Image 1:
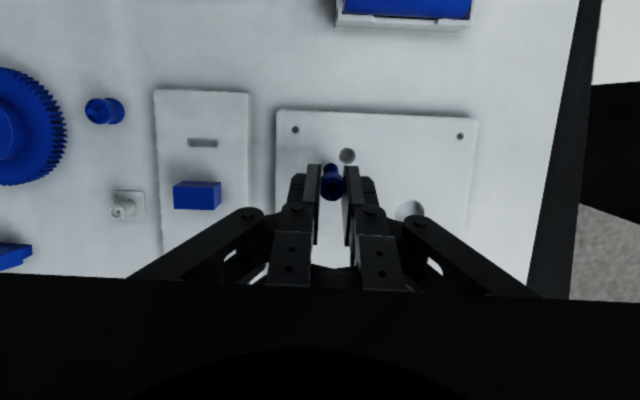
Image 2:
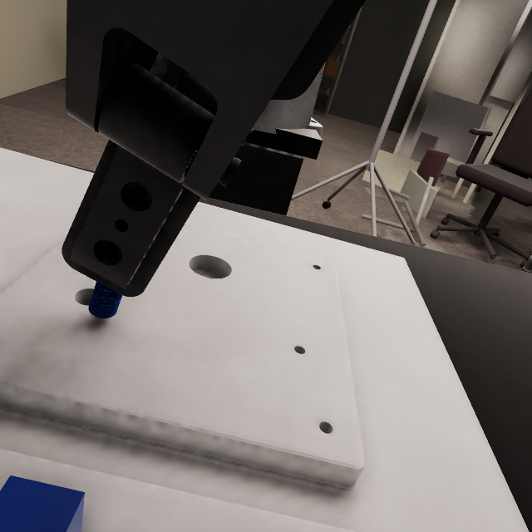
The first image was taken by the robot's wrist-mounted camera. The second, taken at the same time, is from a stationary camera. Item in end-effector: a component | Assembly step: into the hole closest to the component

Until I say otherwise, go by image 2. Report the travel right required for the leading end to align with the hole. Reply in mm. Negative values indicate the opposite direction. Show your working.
Leading end at [102, 310], hole at [89, 296]
Gap along the axis ≈ 3.3 mm
Pushed straight in, it lands at [101, 318]
Its miss has a component of 13.6 px right
Scale that way ≈ 3.47 px/mm
Offset = 13.6 / 3.47 = 3.9 mm
Answer: -3.9
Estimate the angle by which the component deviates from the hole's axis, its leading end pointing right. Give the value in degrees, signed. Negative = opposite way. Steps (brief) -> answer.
Leading end at [102, 310]
10 mm back along its center line: [110, 284]
If it were straight, that would be at [104, 282]
The difference has a component of 6.0 px right
At about 3.72 px/mm, that's 6.0 / 3.72 = 1.6 mm
Its rear end leans asin(1.6 / 10) = 9° that way, so its leading end points left
Answer: -9
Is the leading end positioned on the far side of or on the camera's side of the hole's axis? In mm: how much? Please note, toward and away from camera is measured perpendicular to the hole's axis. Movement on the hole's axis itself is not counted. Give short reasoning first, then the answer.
Leading end at [102, 310], hole at [89, 296]
Gap along the axis ≈ 3.3 mm
Pushed straight in, it lands at [101, 318]
Its miss has a component of 21.8 px towards the camera
Scale that way ≈ 1.99 px/mm
Offset = 21.8 / 1.99 = 11.0 mm
Answer: camera's side, 11.0 mm
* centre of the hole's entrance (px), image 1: [347, 156]
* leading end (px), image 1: [330, 169]
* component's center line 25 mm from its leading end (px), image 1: [331, 187]
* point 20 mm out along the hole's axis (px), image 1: [350, 161]
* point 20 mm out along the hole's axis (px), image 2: [93, 242]
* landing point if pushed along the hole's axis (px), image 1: [330, 168]
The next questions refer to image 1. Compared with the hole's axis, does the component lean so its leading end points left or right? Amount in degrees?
right, 1°
